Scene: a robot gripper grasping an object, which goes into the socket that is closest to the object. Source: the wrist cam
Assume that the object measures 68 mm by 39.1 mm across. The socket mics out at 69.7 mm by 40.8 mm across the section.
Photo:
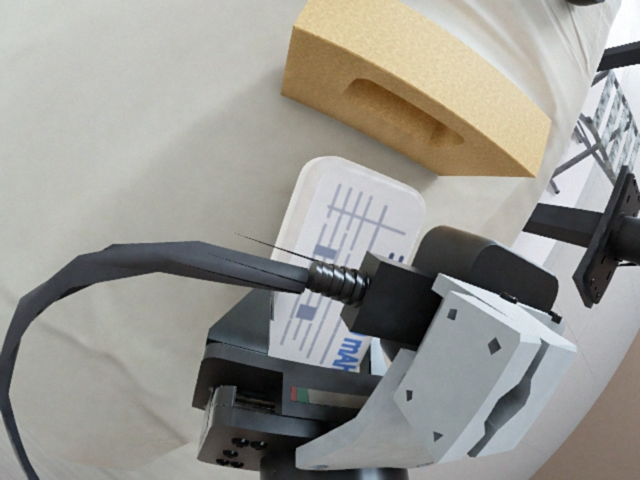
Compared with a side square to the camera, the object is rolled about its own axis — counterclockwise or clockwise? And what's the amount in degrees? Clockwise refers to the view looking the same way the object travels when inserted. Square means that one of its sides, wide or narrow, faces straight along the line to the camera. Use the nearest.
clockwise, 19°

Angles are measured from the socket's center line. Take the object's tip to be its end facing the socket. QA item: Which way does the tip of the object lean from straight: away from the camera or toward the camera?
The tip leans 5° toward the camera.

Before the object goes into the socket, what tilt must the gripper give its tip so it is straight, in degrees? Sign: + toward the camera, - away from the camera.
-5°

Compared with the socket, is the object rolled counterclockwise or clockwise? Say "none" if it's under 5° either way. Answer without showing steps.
none

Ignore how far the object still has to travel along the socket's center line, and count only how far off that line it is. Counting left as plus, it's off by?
4.5 mm

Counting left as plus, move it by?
-4.5 mm

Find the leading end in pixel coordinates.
x=370, y=171

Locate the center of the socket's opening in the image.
x=403, y=116

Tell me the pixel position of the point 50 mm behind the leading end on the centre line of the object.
x=338, y=257

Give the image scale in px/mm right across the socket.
1.8

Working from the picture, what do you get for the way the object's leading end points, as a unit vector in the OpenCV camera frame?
[0.34, -0.92, -0.17]

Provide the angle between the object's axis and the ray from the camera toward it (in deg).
85°

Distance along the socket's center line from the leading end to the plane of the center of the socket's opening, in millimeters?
37.2 mm

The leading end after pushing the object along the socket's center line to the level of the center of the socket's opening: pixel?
x=395, y=112

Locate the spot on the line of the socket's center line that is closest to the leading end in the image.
x=378, y=175

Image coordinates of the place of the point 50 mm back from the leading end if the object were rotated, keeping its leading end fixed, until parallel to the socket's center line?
x=333, y=256
